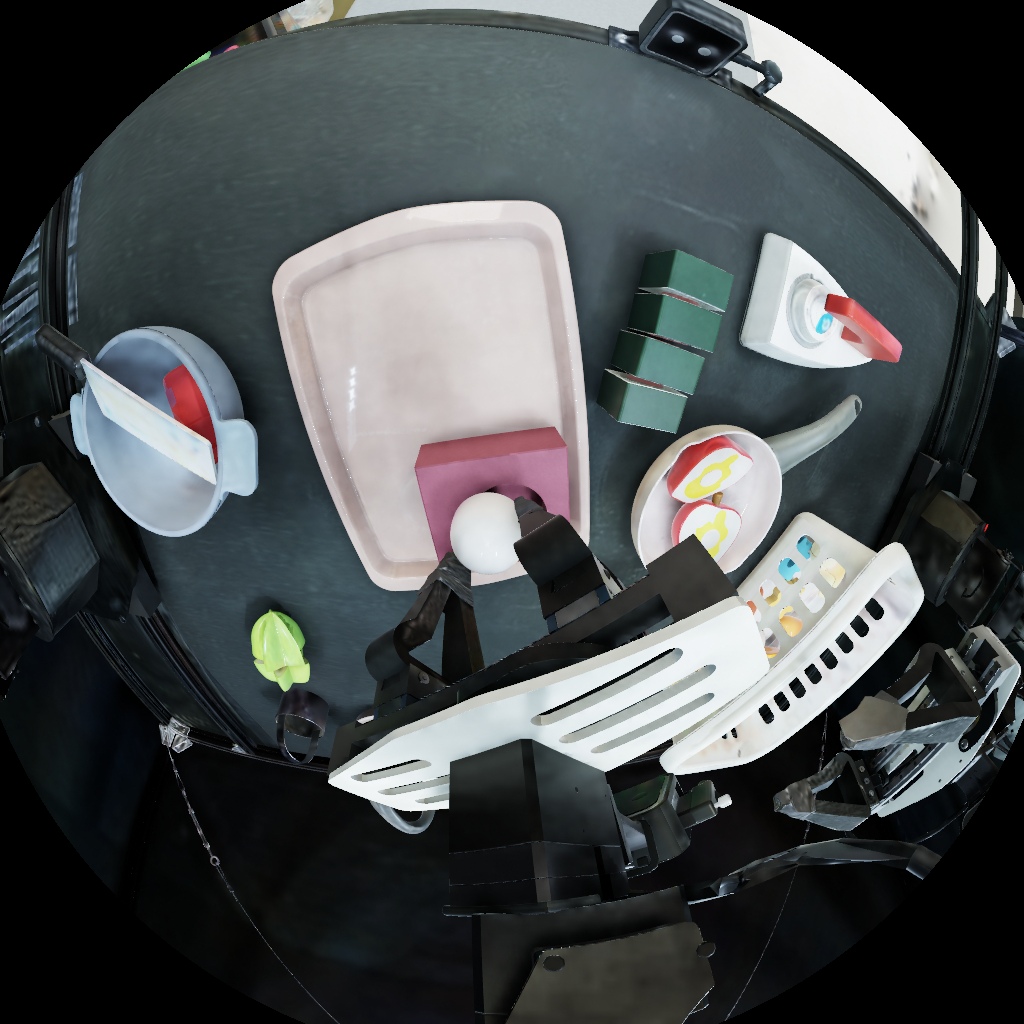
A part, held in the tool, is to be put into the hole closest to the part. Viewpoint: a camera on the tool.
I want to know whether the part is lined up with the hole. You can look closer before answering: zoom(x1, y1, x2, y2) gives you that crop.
zoom(400, 400, 580, 580)
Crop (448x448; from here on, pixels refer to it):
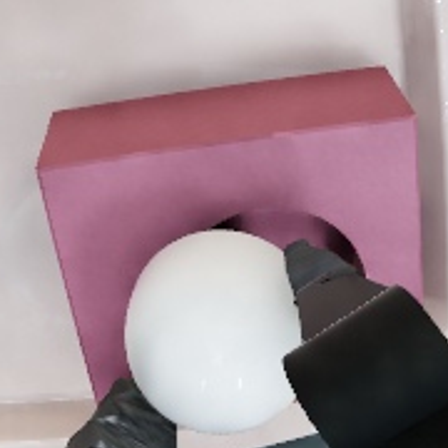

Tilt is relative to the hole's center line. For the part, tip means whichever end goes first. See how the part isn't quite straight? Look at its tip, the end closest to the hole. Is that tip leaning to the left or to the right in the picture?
Right

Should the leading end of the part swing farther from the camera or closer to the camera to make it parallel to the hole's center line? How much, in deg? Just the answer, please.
9° closer

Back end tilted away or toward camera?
toward
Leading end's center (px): (224, 315)
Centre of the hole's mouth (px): (271, 294)
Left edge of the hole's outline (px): (175, 307)
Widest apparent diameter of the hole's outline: 193 px
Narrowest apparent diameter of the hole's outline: 162 px
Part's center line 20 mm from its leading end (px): (217, 362)
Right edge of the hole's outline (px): (367, 280)
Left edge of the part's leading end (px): (132, 324)
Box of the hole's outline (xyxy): [174, 208, 366, 371]
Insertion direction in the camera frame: [-0.10, -0.52, 0.85]
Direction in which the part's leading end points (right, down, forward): [0.02, -0.40, 0.92]
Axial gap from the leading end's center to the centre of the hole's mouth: 0.7 cm
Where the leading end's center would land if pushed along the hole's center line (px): (222, 298)
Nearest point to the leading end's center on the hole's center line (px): (274, 310)
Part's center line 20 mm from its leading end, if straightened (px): (230, 374)
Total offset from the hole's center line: 1.0 cm
